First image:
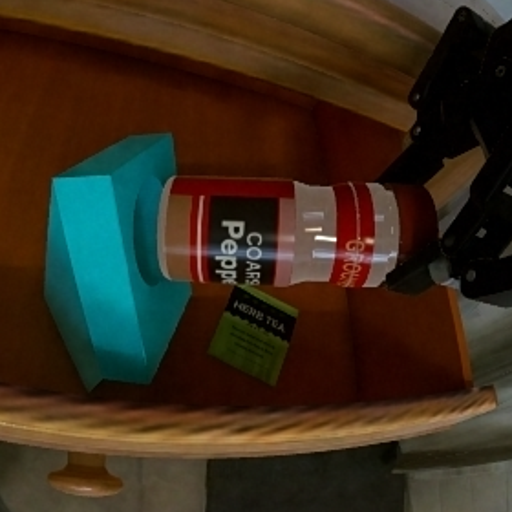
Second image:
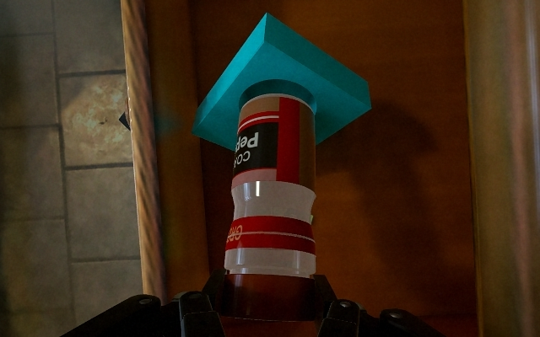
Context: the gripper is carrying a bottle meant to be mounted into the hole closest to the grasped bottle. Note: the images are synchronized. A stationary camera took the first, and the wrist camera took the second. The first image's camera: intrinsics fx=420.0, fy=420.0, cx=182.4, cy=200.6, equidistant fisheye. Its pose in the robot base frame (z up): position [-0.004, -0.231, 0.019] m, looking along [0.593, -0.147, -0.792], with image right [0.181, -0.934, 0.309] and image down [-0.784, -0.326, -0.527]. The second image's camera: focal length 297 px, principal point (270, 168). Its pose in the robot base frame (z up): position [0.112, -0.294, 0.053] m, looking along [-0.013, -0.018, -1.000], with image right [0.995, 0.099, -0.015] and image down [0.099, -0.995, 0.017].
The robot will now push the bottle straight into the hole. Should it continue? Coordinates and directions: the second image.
No. Tilt the bottle's rear end 7 degrees closer to the camera, pivoting on its leading end. Move the bottle 3.2 mm farther from the camera. Then slide it straight in.
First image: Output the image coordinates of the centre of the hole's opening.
(154, 231)
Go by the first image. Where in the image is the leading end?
(167, 227)
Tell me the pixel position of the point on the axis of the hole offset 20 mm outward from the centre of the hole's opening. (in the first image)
(191, 231)
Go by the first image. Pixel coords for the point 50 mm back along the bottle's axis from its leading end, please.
(266, 231)
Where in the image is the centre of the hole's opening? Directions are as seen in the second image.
(277, 109)
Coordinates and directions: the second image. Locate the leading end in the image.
(277, 114)
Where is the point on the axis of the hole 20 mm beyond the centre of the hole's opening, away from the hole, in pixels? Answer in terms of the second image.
(276, 130)
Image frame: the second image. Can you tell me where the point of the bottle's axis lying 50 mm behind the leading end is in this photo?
(274, 179)
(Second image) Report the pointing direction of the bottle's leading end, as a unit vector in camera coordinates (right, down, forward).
[0.05, -0.91, 0.41]
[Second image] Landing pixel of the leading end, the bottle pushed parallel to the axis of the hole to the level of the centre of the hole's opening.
(277, 106)
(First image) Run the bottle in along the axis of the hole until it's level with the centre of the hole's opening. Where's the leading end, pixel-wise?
(152, 227)
